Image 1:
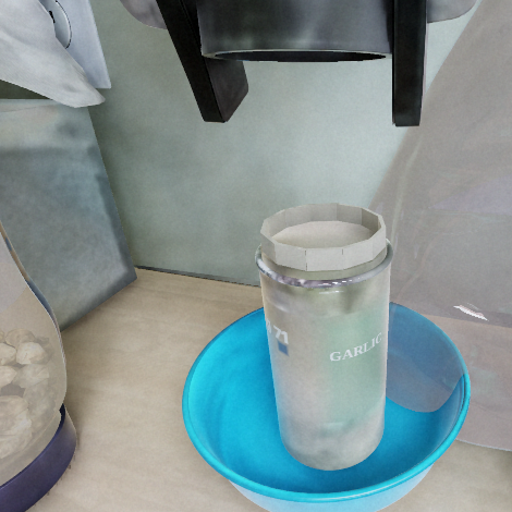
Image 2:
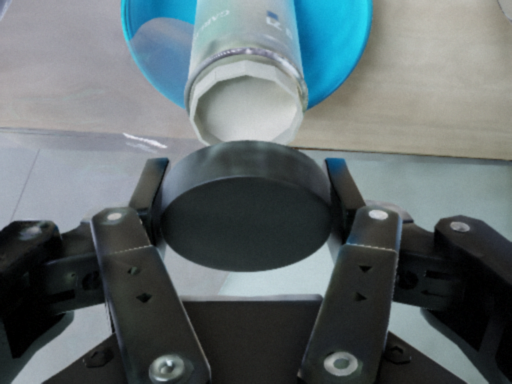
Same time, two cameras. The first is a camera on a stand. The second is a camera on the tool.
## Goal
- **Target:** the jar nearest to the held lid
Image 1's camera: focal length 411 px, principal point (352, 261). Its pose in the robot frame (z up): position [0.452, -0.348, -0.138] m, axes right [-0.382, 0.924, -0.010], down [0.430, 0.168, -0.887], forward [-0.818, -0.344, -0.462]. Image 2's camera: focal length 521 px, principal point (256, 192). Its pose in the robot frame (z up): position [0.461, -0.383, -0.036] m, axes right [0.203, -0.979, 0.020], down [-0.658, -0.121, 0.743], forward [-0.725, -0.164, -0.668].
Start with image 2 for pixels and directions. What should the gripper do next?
Tilt the held lid's rear end 4° towards the camera, pivoting on its leading end. Shift the held lid 14.2 mm away from the camera. Then slide it straight on.
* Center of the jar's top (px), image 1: (323, 223)
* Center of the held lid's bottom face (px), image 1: (302, 57)
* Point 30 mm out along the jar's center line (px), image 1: (319, 135)
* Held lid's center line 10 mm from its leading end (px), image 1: (300, 13)
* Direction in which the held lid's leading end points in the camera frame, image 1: [0.00, 0.92, 0.39]
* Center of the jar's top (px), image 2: (246, 119)
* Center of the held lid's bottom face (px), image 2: (246, 196)
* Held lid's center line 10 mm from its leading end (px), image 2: (247, 224)
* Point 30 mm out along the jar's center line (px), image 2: (247, 174)
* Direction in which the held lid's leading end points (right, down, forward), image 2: [-0.03, -0.79, 0.61]
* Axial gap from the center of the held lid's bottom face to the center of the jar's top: 52.7 mm
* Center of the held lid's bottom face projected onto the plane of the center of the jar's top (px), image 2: (245, 89)
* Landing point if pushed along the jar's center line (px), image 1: (313, 240)
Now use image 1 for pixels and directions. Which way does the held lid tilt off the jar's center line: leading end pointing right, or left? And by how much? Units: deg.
Left, 1°
